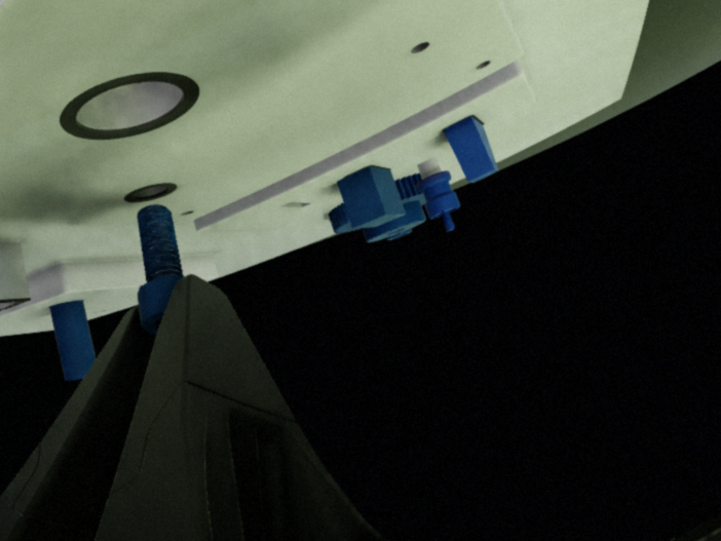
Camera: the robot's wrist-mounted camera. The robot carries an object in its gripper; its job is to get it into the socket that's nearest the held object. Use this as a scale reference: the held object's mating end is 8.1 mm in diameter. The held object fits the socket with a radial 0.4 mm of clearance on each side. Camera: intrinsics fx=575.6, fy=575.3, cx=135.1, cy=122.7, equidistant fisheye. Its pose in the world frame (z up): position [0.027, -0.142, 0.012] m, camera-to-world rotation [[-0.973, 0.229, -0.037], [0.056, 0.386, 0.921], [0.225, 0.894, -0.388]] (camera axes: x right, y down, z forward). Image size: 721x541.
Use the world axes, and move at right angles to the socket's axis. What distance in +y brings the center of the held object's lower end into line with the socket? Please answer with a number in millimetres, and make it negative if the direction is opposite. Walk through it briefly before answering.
Move right ≈ 0.4 mm, along [-1.00, -0.03, 0.00]
Move away from the camera ≈ -0.3 mm, along [-0.03, 1.00, 0.00]
y: 0.4 × -0.03 + -0.3 × 1.0 = -0.3 mm
Answer: -0.3
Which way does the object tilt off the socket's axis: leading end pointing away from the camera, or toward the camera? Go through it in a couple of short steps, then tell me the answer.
If it were straight, the object would be seen about 76° from end-on
It's seen about 54° from end-on
Its tail end leans 76 - 54 = 22° toward the camera, so its leading end points away from the camera
Answer: away
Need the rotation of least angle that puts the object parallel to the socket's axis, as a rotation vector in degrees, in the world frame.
[-22, -5, 0]
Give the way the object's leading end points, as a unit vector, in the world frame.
[-0.08, 0.38, -0.92]
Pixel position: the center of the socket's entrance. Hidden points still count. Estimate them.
(150, 193)
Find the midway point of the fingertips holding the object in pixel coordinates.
(175, 295)
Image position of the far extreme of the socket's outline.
(151, 197)
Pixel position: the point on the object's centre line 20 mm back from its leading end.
(166, 288)
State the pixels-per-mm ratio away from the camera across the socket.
1.1
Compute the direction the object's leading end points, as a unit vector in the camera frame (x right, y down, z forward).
[-0.11, -0.70, 0.71]
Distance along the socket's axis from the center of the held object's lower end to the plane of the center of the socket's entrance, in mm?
5.2 mm
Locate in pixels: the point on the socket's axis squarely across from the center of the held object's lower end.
(155, 213)
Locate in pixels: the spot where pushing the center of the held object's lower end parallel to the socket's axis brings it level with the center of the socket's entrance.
(149, 193)
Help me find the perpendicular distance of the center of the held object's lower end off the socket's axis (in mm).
0.5 mm
